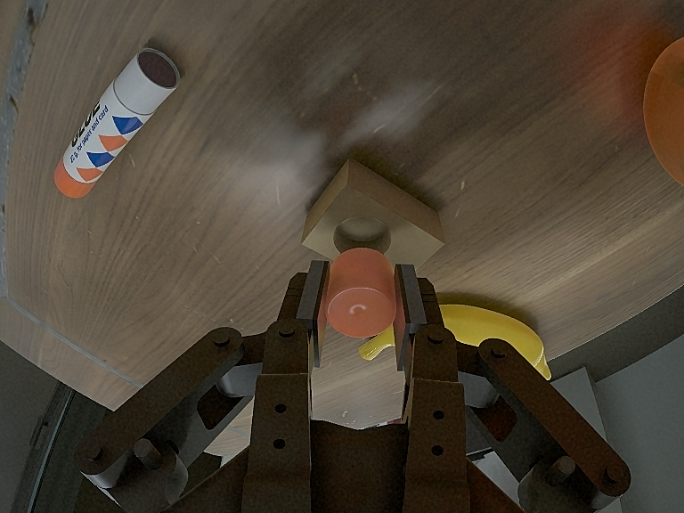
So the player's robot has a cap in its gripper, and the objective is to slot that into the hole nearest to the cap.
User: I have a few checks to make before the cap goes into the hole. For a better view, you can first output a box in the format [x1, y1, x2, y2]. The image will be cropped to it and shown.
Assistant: [270, 180, 460, 370]
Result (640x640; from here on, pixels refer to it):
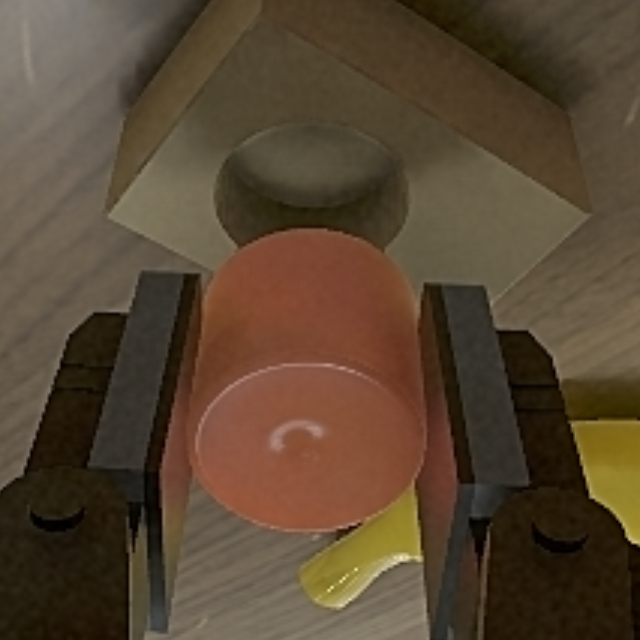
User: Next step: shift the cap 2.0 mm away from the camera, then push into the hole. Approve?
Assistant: No. Tilt the cap's tail end 11 degrees away from the camera, pivoting on its leading end. Then make that move, and slide it straight in.
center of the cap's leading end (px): (310, 321)
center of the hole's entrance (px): (311, 200)
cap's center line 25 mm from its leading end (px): (305, 451)
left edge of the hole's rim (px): (213, 198)
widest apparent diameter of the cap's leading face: 216 px
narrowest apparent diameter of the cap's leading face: 178 px
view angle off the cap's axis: 34 degrees
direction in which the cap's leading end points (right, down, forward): [0.07, -0.52, 0.85]
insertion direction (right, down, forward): [0.06, -0.68, 0.73]
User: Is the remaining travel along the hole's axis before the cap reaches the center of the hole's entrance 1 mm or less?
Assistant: no
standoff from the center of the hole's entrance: 25.9 mm
